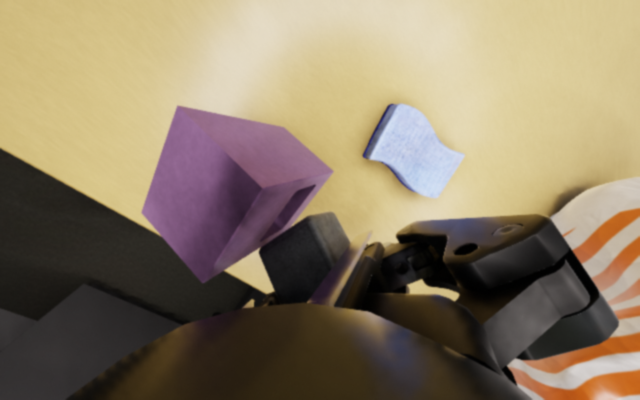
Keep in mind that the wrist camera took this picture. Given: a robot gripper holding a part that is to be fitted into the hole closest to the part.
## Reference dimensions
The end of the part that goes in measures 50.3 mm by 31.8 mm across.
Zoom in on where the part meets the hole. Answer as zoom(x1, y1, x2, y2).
zoom(200, 160, 390, 350)
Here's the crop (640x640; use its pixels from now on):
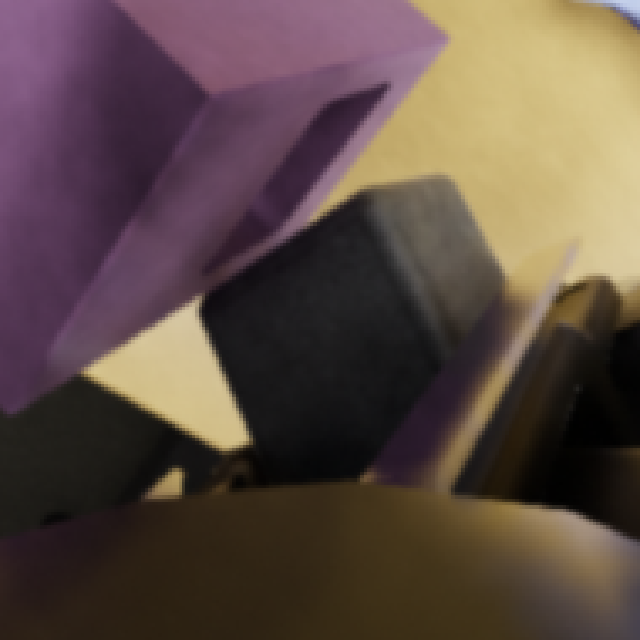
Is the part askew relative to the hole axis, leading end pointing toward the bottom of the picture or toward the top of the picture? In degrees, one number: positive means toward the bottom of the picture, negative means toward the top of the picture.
-19
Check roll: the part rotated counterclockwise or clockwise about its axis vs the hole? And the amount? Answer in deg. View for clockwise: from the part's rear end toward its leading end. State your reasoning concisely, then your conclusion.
Across its leading end, its midline runs from x=242, y=280 to x=410, y=173
Matched to the hole, that would run from x=243, y=280 to x=410, y=173
So it's rolled about 0°
Final answer: 0°
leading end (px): x=320, y=231
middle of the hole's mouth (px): x=298, y=177
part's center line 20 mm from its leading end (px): x=365, y=324
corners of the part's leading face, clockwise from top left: x=190, y=298, x=366, y=181, x=446, y=166, x=287, y=266
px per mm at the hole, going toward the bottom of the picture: 4.6
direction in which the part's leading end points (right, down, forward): [-0.46, -0.86, 0.21]
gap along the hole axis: 13.8 mm
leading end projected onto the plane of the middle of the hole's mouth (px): x=271, y=183
